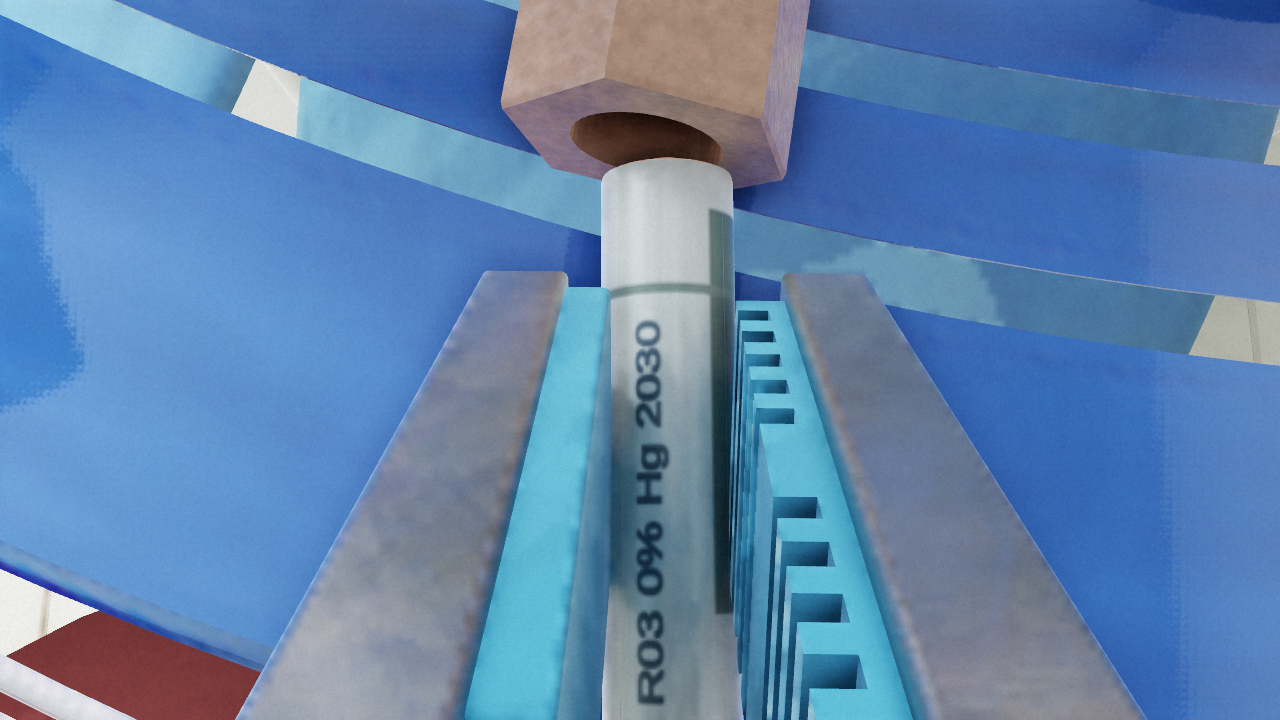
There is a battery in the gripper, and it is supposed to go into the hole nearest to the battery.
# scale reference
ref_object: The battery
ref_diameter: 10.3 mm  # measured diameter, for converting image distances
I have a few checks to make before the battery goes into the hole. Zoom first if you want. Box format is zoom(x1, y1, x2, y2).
zoom(270, 0, 960, 690)
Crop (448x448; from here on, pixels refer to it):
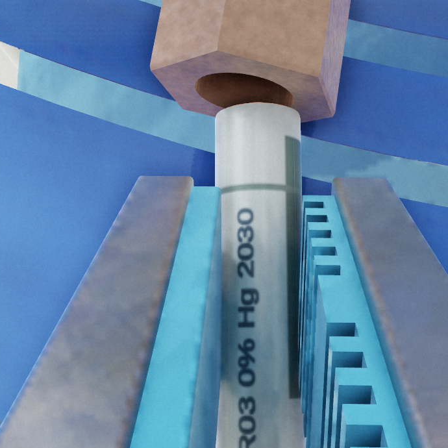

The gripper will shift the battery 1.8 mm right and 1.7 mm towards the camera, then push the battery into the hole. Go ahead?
Not yet. That move goes the wrong way. Swing the battery's back end 9° left and 3° towards the camera, pivoting on its leading end. Move the battery 1.8 mm left and 1.7 mm towards the camera. Then push it straight in.

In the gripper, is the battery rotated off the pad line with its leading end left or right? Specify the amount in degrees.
Left, 1°
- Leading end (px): (257, 106)
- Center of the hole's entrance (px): (244, 94)
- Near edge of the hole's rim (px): (247, 74)
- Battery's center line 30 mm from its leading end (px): (260, 357)
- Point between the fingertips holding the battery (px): (261, 276)
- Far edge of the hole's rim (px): (241, 112)
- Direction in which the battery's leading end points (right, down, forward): [-0.01, -0.99, 0.15]

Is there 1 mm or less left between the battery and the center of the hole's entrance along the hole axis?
Yes
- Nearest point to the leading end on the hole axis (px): (243, 98)
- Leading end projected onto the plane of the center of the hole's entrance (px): (258, 102)
